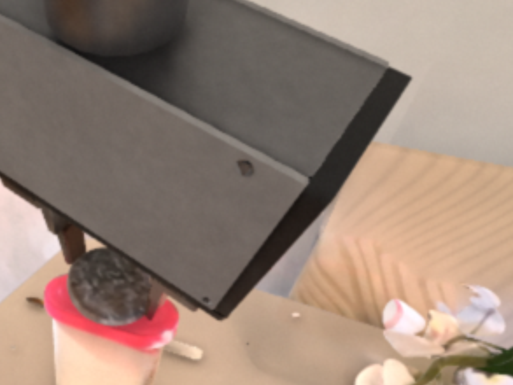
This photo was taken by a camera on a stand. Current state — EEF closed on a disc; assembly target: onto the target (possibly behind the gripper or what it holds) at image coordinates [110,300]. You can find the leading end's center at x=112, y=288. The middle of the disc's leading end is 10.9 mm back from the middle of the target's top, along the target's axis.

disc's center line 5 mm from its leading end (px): x=113, y=283
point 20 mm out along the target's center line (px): x=112, y=278
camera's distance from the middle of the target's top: 27.1 cm
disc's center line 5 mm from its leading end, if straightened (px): x=112, y=282
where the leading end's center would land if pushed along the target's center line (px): x=111, y=300
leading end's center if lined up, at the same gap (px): x=111, y=288

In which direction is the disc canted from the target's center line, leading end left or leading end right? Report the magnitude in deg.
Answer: left, 9°

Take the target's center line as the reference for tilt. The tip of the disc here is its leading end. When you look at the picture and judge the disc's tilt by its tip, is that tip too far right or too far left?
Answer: The tip is too far left.

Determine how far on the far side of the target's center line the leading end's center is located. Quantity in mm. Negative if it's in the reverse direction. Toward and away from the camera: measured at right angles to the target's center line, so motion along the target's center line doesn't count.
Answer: 0

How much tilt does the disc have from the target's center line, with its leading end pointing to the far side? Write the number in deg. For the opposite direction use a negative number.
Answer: 12
